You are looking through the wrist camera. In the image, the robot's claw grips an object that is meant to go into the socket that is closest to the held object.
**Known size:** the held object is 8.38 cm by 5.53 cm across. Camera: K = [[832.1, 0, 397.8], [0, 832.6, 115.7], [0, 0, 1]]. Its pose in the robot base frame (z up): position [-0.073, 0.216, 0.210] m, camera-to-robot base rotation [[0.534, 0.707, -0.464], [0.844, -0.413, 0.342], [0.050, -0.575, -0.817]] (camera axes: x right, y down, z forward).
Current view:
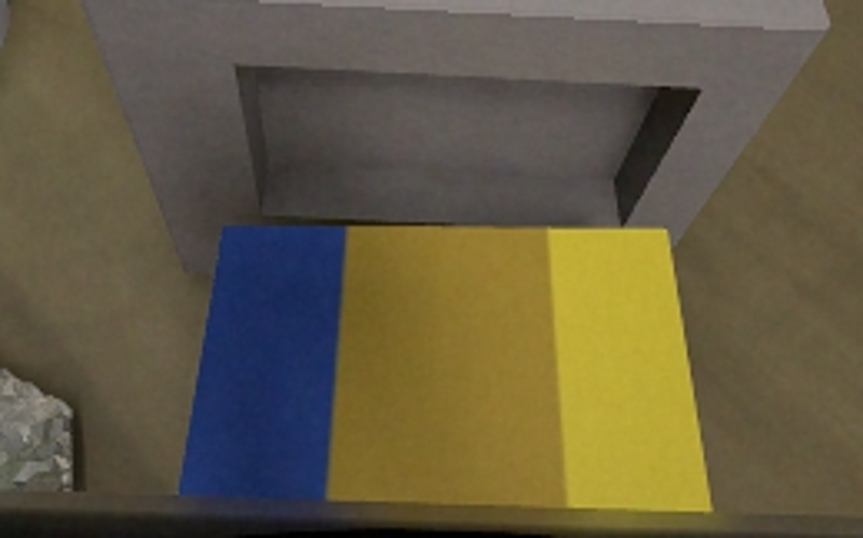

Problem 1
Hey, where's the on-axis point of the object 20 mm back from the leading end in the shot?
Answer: (442, 377)
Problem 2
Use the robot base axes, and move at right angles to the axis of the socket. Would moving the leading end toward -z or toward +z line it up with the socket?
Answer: +z
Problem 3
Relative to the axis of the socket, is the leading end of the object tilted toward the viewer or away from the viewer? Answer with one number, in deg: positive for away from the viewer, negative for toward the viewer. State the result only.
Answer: -1
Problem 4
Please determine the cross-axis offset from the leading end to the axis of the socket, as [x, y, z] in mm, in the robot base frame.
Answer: [0.2, 0.4, 21.3]
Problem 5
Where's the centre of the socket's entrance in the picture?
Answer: (454, 159)
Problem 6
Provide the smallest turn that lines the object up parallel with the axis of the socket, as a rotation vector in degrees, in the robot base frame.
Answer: [-1, -1, 0]
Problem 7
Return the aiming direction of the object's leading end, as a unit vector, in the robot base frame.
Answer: [-0.83, 0.56, 0.03]
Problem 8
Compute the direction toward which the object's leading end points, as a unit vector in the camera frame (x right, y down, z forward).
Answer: [0.04, -0.83, 0.56]
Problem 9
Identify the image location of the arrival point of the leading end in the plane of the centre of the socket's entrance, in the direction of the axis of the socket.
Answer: (442, 209)
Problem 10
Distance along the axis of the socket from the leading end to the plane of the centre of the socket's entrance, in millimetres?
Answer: 18 mm
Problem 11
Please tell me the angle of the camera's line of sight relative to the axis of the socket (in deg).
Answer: 58°
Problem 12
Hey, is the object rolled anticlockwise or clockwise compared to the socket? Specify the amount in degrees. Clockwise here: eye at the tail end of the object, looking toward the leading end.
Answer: anticlockwise, 6°
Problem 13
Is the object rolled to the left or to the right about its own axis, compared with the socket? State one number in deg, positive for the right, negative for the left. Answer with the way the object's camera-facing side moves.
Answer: -6
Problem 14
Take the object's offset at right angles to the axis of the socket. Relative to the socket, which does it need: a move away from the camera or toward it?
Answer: toward
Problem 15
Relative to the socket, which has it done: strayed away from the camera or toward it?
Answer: away
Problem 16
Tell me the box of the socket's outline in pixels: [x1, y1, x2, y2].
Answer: [233, 64, 703, 232]
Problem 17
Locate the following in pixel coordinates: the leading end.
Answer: (442, 284)
